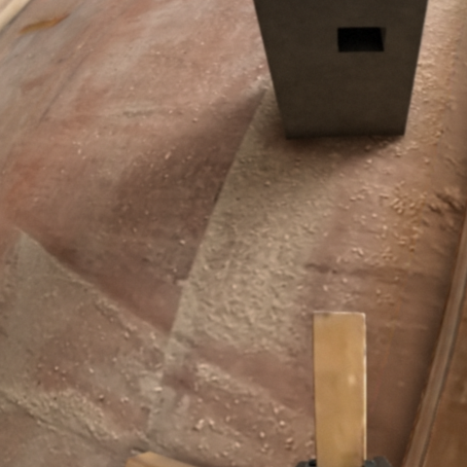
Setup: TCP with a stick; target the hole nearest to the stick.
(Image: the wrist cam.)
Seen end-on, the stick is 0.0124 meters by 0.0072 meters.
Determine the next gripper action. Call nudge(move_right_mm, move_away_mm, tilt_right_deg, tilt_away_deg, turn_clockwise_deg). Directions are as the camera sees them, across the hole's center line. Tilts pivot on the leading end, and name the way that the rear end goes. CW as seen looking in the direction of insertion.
nudge(11.4, 3.5, 1, -6, 0)

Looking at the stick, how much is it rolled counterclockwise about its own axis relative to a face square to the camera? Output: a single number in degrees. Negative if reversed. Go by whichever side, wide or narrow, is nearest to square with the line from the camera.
1
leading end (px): (338, 312)
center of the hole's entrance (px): (361, 39)
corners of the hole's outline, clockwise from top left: (336, 27), (386, 27), (384, 51), (338, 52)
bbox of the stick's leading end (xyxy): [311, 310, 364, 315]
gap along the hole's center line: 104.2 mm
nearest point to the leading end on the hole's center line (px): (385, 313)
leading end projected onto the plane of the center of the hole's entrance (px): (329, 34)
